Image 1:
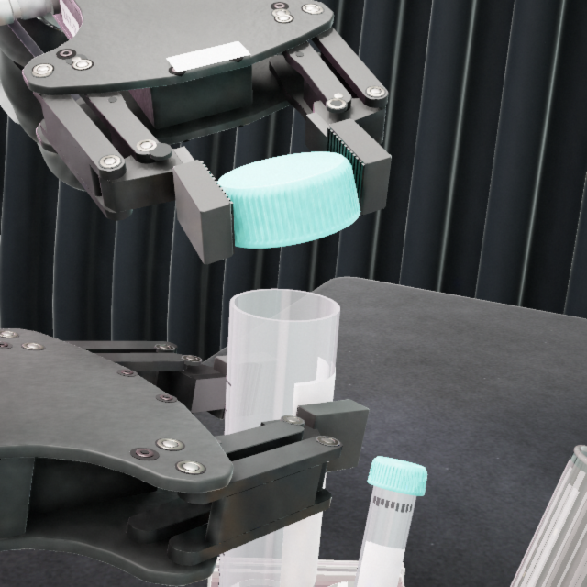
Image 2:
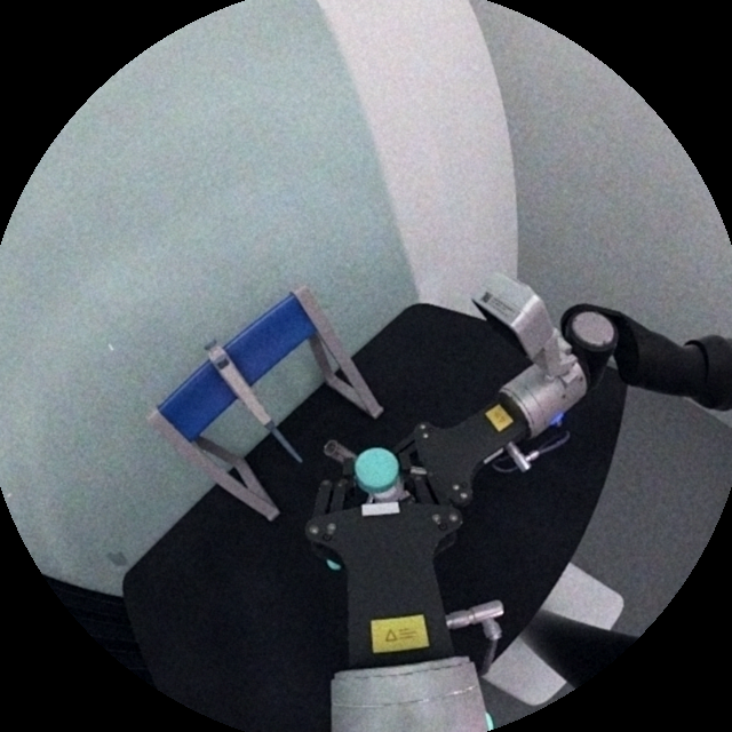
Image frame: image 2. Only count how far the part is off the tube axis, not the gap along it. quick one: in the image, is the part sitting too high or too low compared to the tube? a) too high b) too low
a

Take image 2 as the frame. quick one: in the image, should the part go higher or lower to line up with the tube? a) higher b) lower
b

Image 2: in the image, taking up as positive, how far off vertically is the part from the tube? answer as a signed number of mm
+1.7 mm

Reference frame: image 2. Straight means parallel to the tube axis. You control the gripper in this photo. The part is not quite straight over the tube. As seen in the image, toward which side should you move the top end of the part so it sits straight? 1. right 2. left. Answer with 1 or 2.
2
